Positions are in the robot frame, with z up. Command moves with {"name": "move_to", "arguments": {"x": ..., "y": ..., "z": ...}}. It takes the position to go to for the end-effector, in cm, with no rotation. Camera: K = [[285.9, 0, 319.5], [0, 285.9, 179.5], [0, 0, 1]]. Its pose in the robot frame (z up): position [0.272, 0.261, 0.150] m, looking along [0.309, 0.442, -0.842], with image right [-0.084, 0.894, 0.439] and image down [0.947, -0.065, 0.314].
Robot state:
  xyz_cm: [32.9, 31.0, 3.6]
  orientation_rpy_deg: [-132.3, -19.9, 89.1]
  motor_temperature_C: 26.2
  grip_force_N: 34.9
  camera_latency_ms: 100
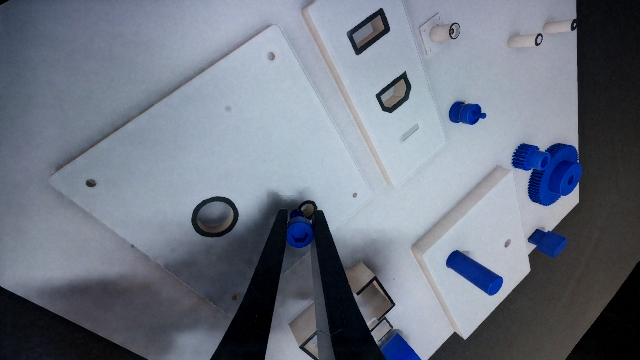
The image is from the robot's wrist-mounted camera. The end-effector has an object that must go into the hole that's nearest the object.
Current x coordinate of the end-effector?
32.9 cm
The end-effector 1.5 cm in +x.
{"name": "move_to", "arguments": {"x": 34.4, "y": 31.0, "z": 3.6}}
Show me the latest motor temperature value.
26.2 C
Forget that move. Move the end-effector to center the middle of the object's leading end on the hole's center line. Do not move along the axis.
{"name": "move_to", "arguments": {"x": 32.8, "y": 31.7, "z": 3.6}}
